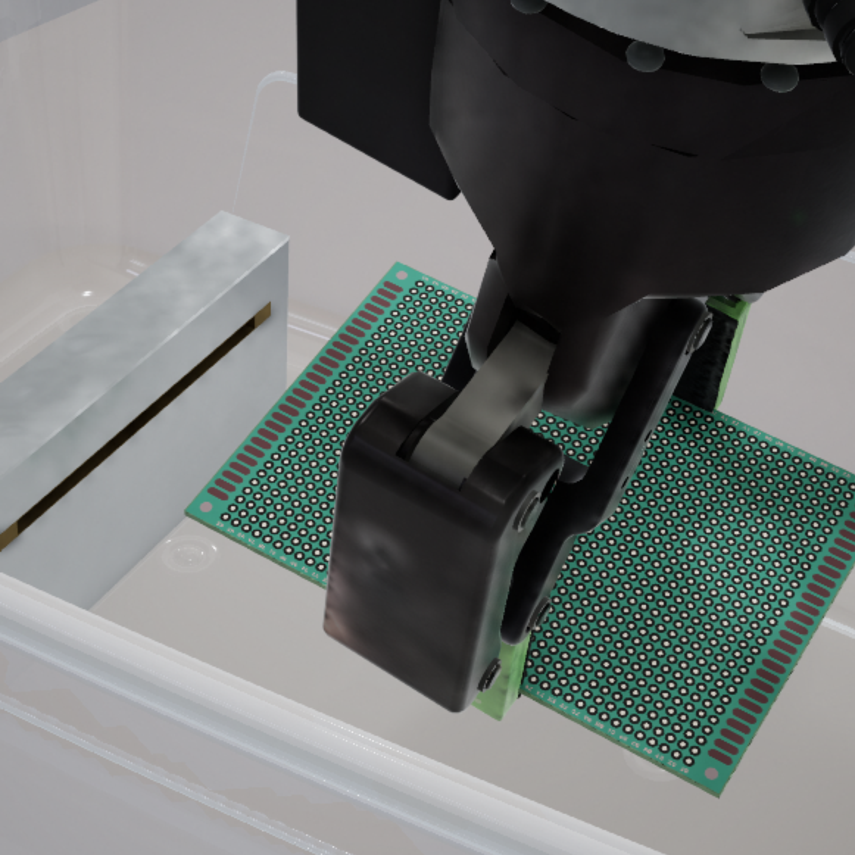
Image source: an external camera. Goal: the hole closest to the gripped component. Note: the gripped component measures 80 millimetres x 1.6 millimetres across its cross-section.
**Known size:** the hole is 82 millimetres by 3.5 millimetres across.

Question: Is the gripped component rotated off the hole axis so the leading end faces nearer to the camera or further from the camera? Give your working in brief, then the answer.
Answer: Leading end at [295, 381]
50 mm back along its center line: [499, 482]
If it were straight, that would be at [503, 465]
The difference has a component of 3.5 px further from the camera
At about 1.57 px/mm, that's 3.5 / 1.57 = 2.2 mm
Its back end leans asin(2.2 / 50) = 3° that way, so its leading end points nearer to the camera
Answer: nearer

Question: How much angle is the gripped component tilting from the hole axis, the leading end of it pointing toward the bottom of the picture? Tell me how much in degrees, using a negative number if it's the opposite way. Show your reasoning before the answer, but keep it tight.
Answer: Leading end at [295, 381]
50 mm back along its center line: [499, 482]
If it were straight, that would be at [503, 465]
The difference has a component of 17.3 px toward the bottom of the picture
At about 4.92 px/mm, that's 17.3 / 4.92 = 3.5 mm
Its back end leans asin(3.5 / 50) = 4° that way, so its leading end points toward the top of the picture
Answer: -4

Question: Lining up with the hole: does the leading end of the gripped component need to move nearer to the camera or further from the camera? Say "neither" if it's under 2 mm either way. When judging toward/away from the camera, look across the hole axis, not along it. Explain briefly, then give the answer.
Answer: Leading end at [295, 381], hole at [144, 417]
Gap along the axis ≈ 20.5 mm
Pushed straight in, it lands at [214, 349]
Its miss has a component of 38.3 px further from the camera
Scale that way ≈ 2.24 px/mm
Offset = 38.3 / 2.24 = 17.1 mm
Answer: nearer

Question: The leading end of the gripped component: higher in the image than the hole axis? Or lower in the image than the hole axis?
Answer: higher

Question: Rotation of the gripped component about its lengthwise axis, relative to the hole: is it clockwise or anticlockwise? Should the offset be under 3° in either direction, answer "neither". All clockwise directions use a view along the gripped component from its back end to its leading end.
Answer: anticlockwise
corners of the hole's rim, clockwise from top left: [16, 521], [255, 315], [254, 328], [18, 535]
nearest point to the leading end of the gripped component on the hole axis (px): [227, 452]
